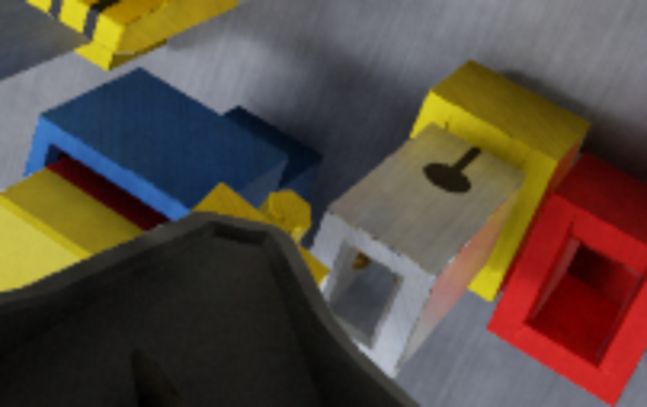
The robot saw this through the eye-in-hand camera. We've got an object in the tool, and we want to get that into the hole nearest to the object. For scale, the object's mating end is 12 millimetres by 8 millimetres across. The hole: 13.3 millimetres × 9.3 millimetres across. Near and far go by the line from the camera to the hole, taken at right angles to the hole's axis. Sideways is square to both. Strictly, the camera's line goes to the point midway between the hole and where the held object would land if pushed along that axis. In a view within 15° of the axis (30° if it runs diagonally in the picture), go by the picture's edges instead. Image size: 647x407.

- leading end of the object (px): [280, 222]
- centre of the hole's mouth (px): [357, 295]
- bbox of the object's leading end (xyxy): [247, 186, 314, 259]
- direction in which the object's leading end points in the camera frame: [0.27, -0.24, 0.93]
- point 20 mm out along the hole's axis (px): [297, 356]
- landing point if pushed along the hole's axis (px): [291, 214]
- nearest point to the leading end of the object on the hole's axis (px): [348, 305]
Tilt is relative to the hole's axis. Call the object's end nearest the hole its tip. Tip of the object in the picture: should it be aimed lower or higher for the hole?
lower
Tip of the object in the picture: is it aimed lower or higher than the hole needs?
higher
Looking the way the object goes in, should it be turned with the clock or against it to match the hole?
Against it
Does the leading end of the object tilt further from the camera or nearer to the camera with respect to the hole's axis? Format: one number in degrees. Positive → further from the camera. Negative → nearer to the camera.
8
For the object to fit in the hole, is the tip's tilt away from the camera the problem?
Yes
